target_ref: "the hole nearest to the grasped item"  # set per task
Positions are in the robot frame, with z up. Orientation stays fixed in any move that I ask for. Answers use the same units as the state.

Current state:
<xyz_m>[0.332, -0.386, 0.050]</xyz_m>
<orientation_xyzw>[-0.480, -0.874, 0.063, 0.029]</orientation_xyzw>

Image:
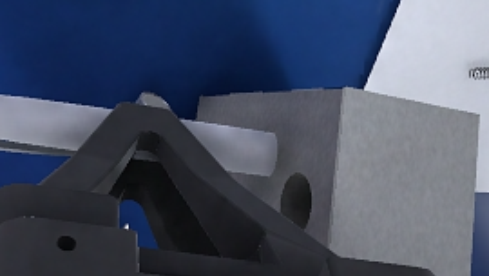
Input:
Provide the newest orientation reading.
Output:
[-0.480, -0.874, 0.063, 0.029]

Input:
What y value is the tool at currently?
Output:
-0.386 m
